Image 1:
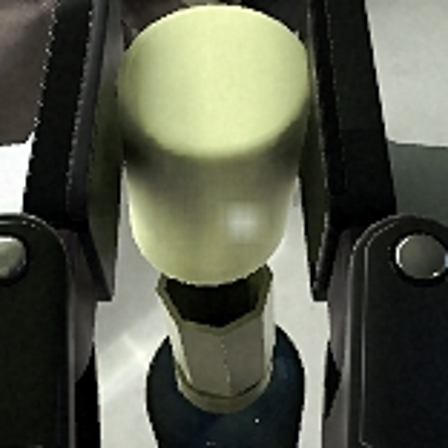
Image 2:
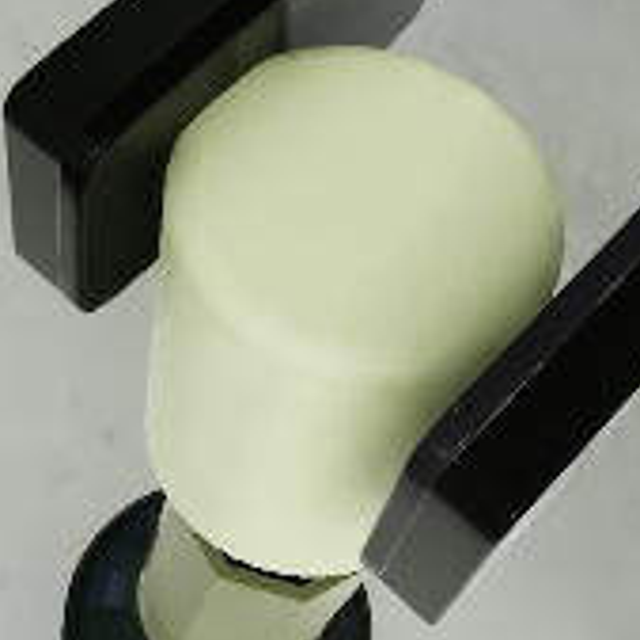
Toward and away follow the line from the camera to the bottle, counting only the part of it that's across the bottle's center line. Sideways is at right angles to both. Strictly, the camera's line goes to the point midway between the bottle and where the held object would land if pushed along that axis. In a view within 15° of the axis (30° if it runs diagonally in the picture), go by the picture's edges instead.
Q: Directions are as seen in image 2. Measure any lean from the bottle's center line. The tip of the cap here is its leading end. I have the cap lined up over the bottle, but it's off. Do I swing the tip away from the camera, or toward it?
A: Away from the camera.

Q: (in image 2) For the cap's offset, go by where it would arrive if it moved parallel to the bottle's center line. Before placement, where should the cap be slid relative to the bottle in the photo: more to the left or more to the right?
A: It should be slid more to the right.

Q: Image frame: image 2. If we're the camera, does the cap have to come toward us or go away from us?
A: away from us

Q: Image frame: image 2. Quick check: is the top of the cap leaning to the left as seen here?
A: Yes.

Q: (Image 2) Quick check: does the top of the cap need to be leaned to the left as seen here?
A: No.

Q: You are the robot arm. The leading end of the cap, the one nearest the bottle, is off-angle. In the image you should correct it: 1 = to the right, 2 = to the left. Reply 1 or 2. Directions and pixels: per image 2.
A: 2
